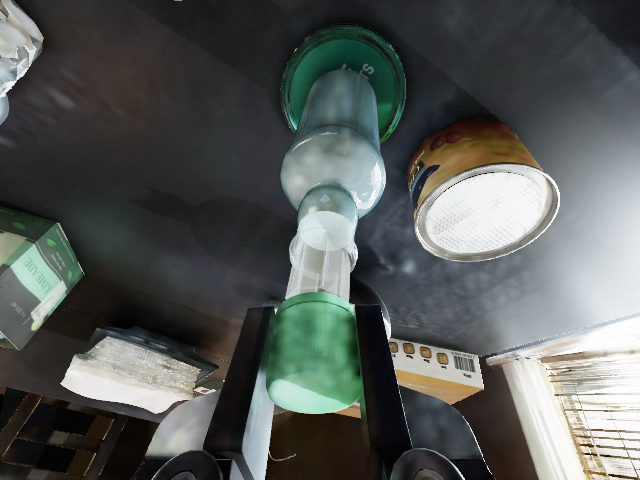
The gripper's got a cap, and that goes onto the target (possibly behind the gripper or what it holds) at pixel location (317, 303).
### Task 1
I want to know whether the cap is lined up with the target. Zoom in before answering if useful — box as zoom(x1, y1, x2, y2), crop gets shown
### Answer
zoom(240, 270, 440, 470)
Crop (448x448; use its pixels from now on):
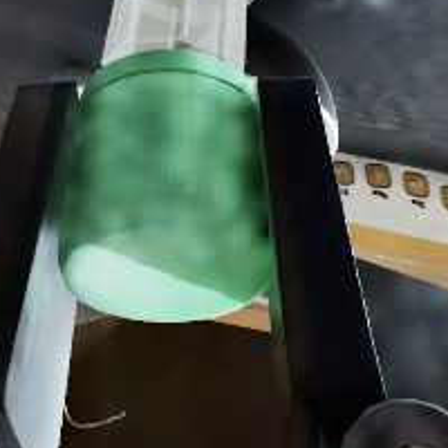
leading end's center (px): (169, 109)
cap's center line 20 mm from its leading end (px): (166, 254)
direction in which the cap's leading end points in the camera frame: [0.00, -0.60, 0.80]
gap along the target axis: 5.1 mm
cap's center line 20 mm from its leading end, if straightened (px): (149, 264)
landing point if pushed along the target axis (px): (173, 77)

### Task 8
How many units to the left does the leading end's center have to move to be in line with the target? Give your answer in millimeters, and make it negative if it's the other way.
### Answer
+0.1

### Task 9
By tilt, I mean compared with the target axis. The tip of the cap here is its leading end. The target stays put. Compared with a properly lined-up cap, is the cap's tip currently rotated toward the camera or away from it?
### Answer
The tip is rotated 10° away from the camera.

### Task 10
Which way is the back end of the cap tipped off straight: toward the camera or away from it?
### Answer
The back end is tipped toward the camera.

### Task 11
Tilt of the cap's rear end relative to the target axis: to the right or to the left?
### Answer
right

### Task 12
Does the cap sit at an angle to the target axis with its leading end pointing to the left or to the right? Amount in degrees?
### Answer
left, 5 deg
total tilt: 11 deg
